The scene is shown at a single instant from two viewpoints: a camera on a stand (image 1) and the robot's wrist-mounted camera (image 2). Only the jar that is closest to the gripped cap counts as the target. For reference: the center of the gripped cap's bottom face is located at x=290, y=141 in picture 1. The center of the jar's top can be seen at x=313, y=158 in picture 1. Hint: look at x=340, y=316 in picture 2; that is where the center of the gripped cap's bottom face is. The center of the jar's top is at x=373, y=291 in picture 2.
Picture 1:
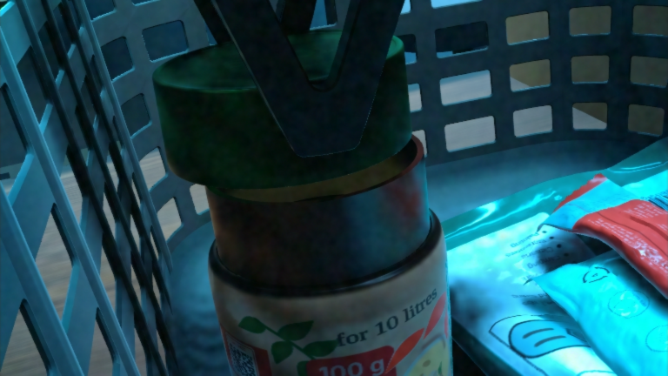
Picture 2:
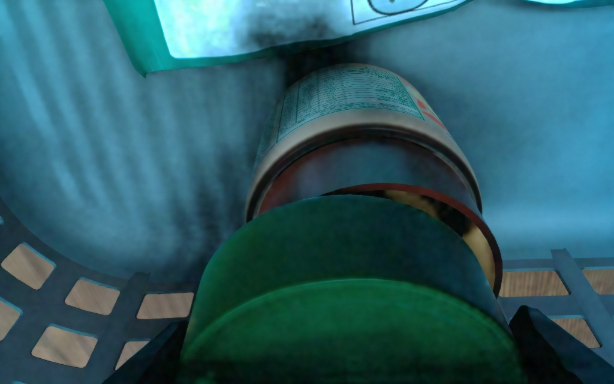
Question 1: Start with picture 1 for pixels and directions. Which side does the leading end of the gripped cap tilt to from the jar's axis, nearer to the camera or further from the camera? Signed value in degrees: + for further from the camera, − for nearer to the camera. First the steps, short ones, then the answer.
Leading end at x=290, y=141
10 mm back along its center line: x=285, y=106
If it were straight, that would be at x=284, y=106
The difference has a component of 0.1 px further from the camera
At about 1.03 px/mm, that's 0.1 / 1.03 = 0.1 mm
Its rear end leans asin(0.1 / 10) = 1° that way, so its leading end points nearer to the camera
Final answer: -1
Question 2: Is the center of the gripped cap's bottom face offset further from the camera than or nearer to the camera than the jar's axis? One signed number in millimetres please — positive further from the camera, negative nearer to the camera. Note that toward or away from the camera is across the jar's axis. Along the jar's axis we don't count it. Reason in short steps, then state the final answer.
Picture 1: leading end at x=290, y=141, jar at x=313, y=158
Picture 2: leading end at x=340, y=316, jar at x=373, y=291
Let g be the gap along the axis, d the offset away from picture 1's camera, and s the offset to the right in picture 1
s ≈ -5.5 mm
In picture 1 it looks 5.5 mm out along the axis: 0.94 g + 0.34 d = 5.5
In picture 2 it looks -8.6 mm across the axis (right is positive): -0.96 d + 0.28 s = -8.6
Solving: g = 3.2 mm, d = 7.4 mm
Final answer: 7.4
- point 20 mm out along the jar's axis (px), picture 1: x=302, y=86
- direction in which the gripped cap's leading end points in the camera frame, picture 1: [0.11, 0.92, 0.38]
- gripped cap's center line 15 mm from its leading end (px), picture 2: x=345, y=371
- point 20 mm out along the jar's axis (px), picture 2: x=386, y=363
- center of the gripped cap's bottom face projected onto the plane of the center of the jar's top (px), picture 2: x=340, y=306
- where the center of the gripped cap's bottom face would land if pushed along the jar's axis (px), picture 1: x=291, y=152
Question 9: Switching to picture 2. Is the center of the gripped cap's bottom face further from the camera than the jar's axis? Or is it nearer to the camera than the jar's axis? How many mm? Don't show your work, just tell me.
further, 3.6 mm
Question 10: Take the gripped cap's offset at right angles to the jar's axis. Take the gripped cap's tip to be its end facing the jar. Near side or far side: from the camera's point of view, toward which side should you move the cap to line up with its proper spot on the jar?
Near side
